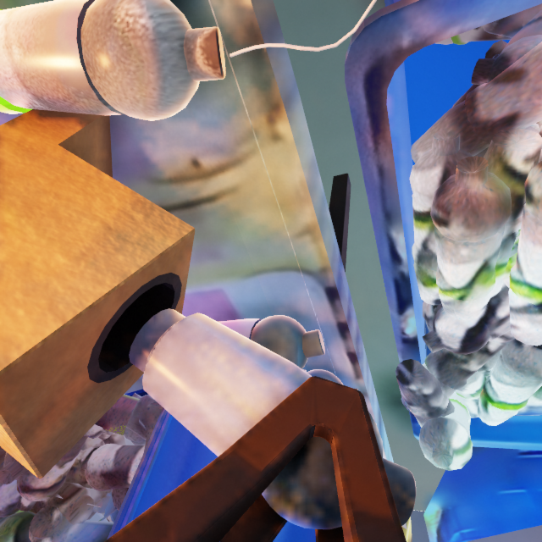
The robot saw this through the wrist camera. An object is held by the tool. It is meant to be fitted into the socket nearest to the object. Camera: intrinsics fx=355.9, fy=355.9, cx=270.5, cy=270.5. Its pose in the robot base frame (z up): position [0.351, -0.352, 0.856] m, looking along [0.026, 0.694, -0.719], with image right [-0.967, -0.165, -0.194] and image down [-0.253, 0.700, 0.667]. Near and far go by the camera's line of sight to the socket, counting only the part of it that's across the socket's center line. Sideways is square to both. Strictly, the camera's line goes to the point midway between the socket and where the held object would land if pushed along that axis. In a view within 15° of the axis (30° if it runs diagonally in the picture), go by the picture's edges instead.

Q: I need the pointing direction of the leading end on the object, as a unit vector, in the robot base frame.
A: [0.93, 0.02, -0.36]

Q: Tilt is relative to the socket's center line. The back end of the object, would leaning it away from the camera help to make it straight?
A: Yes

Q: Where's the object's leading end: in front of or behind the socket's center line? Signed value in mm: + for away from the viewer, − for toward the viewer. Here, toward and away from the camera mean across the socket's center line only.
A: 3.0

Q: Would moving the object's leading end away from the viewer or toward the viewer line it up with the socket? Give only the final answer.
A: Toward

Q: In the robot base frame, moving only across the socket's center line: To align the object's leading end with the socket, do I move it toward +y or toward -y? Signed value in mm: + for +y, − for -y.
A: -2.7

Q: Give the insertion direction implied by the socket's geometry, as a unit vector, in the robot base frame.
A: [0.95, -0.10, -0.30]

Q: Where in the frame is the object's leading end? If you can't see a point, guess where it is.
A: (155, 337)

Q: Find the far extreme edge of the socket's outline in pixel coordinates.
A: (154, 336)

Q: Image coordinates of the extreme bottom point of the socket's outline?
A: (104, 372)

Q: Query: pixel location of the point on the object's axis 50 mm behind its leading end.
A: (280, 424)

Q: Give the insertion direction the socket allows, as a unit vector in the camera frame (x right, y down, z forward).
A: [-0.84, -0.51, 0.17]

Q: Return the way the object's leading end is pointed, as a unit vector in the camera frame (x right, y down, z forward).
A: [-0.84, -0.46, 0.30]

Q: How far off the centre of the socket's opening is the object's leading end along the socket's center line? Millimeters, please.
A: 5.1 mm

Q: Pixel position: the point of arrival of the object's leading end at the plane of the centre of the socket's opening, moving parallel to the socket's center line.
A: (143, 328)

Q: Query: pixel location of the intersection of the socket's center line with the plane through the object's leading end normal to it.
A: (152, 335)

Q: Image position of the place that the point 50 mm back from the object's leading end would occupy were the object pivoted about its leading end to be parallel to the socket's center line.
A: (280, 423)
